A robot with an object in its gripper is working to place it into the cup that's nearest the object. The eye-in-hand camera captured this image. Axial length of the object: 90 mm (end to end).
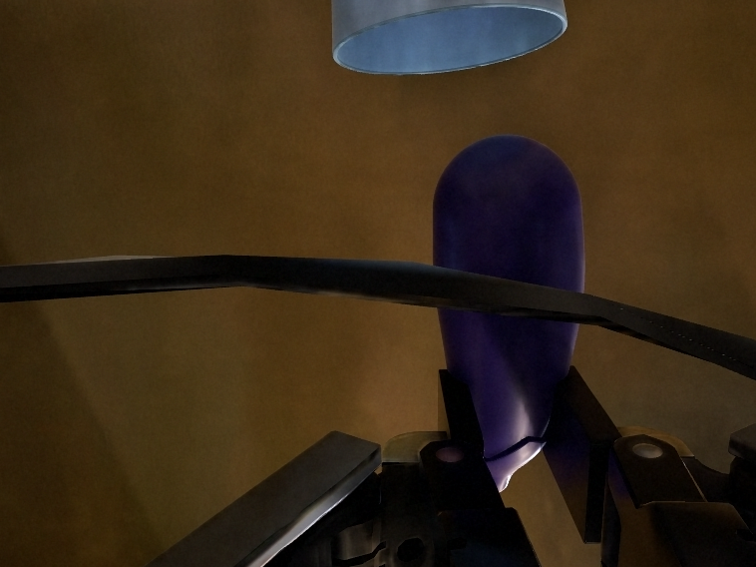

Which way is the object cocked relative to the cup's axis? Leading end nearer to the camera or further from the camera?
Nearer
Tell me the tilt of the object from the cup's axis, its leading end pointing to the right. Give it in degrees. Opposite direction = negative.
4
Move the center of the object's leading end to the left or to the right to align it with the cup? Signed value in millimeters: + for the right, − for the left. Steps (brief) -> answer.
Leading end at [502, 135], cup at [448, 45]
Gap along the axis ≈ 21.0 mm
Pushed straight in, it lands at [492, 28]
Its miss has a component of 45.4 px to the right
Scale that way ≈ 5.0 px/mm
Offset = 45.4 / 5.0 = 9.1 mm
Answer: -9.1
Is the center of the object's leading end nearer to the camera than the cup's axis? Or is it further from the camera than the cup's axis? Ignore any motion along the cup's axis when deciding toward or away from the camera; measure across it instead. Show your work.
Leading end at [502, 135], cup at [448, 45]
Gap along the axis ≈ 21.0 mm
Pushed straight in, it lands at [492, 28]
Its miss has a component of 10.1 px nearer to the camera
Scale that way ≈ 1.32 px/mm
Offset = 10.1 / 1.32 = 7.7 mm
Answer: Nearer
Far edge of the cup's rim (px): [453, 69]
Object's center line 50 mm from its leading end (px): [506, 360]
